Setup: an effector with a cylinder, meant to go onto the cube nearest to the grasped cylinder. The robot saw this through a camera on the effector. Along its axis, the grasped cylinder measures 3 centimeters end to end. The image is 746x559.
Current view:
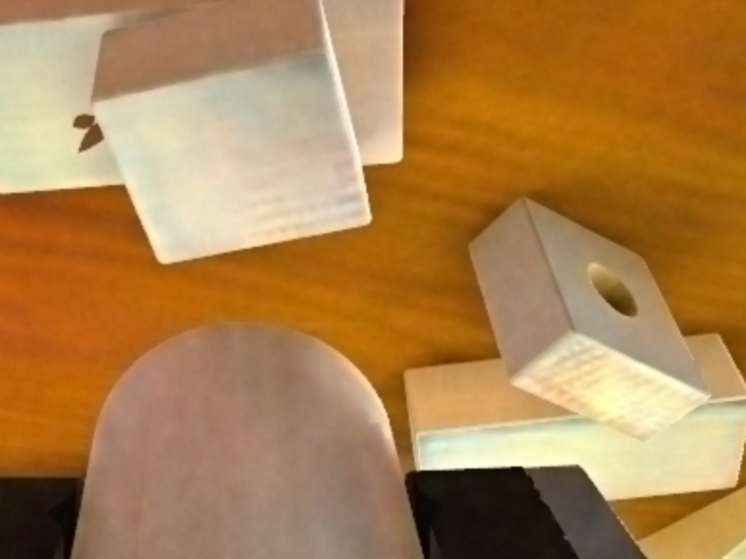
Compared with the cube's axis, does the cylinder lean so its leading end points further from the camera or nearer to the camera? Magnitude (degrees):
19° further
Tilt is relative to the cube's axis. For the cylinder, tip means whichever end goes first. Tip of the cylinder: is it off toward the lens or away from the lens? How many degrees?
Away from the lens, 19°
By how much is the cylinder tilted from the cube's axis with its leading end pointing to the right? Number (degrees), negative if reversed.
0
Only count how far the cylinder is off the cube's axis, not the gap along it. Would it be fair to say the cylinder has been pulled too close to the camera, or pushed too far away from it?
pushed
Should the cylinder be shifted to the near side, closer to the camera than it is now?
Yes
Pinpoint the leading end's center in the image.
(242, 453)
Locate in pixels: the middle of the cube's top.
(237, 167)
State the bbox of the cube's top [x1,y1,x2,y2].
[85, 47, 374, 268]
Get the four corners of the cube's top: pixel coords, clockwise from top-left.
(85, 101), (329, 47), (374, 226), (158, 268)
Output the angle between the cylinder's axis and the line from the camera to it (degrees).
39
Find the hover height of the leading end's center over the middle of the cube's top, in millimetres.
35.6
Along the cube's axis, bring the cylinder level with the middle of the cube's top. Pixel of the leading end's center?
(234, 194)
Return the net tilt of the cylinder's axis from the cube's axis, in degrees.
19
